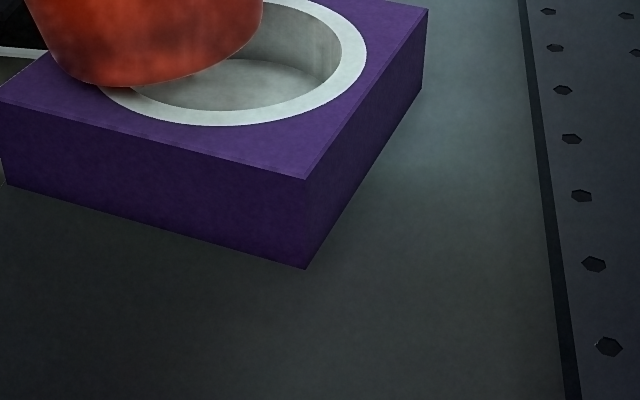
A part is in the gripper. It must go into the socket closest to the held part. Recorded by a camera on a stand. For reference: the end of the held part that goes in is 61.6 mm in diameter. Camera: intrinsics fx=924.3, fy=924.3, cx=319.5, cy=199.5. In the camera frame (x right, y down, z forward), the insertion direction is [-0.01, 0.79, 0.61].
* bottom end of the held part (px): (160, 35)
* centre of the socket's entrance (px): (228, 50)
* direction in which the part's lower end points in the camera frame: [0.14, 0.79, 0.60]
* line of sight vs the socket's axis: 61 degrees
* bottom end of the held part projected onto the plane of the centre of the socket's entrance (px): (162, 50)
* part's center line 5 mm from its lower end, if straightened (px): (158, 18)
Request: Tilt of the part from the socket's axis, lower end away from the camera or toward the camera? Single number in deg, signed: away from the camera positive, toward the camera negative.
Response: -2
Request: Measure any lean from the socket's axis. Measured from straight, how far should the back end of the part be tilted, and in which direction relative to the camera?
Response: 2°, toward the camera
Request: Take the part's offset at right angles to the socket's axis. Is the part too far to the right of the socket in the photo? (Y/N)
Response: N
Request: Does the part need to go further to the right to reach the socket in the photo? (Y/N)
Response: Y
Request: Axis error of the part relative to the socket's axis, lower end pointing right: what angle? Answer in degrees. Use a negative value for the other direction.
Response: 8
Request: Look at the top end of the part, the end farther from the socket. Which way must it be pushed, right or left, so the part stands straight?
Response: Right
